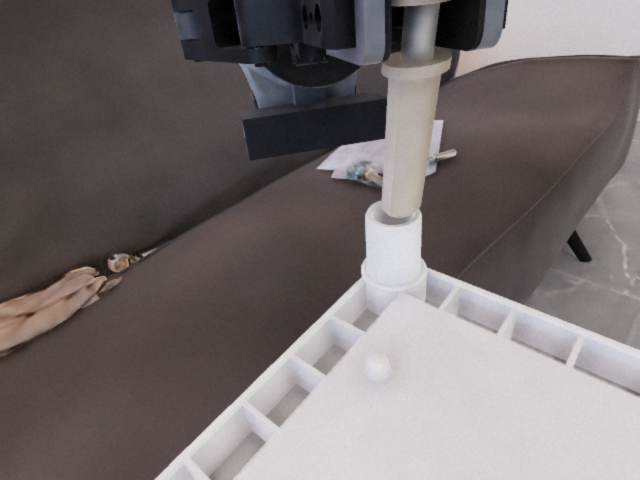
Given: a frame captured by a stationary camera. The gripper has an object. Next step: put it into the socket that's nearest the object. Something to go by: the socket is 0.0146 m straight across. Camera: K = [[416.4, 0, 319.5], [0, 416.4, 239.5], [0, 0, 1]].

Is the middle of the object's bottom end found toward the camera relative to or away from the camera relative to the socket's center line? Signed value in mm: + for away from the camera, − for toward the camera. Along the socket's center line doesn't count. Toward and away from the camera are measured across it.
-2.9
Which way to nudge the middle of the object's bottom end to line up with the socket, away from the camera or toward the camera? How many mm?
2.9 mm away
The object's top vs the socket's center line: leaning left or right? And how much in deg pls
2 deg right
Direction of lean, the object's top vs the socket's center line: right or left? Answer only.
Right
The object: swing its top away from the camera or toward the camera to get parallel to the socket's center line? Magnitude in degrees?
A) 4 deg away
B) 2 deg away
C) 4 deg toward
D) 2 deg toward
A
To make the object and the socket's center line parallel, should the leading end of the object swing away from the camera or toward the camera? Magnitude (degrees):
4 deg toward
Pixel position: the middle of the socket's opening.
[393, 212]
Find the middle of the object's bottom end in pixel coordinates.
[400, 209]
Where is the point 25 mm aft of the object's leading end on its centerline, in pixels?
[404, 145]
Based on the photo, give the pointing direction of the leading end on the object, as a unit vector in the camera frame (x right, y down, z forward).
[0.08, 0.75, 0.66]
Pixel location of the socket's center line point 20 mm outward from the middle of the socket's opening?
[392, 161]
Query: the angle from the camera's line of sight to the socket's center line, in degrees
56
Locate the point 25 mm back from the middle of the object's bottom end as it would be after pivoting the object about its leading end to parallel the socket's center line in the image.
[400, 142]
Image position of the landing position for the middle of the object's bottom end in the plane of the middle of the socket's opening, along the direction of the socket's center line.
[400, 216]
